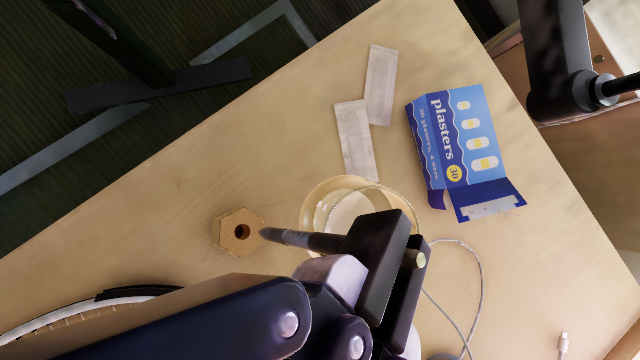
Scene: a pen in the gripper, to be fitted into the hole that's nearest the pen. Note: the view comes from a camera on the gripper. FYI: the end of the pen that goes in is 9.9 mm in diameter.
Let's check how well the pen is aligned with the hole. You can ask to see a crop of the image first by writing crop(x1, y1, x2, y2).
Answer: crop(190, 170, 290, 270)
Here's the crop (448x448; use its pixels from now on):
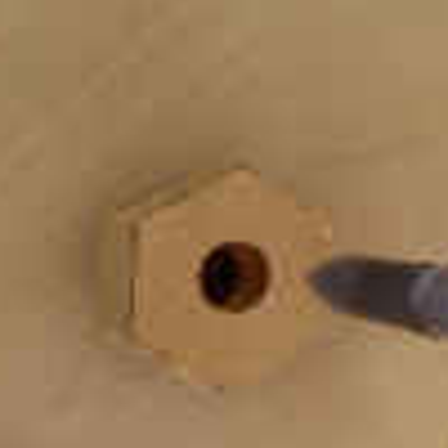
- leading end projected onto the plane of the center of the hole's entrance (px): (257, 275)
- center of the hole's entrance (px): (235, 276)
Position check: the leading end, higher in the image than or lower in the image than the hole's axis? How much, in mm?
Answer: 0.2 mm higher
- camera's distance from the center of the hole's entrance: 23.3 cm
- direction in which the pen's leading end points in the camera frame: [-0.54, 0.11, 0.83]
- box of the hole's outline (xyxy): [199, 240, 270, 312]
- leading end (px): (309, 278)
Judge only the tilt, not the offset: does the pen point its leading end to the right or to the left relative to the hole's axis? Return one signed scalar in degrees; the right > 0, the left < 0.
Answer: -2
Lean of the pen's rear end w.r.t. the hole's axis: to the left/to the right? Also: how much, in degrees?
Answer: 2 degrees right
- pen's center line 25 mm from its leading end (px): (366, 287)
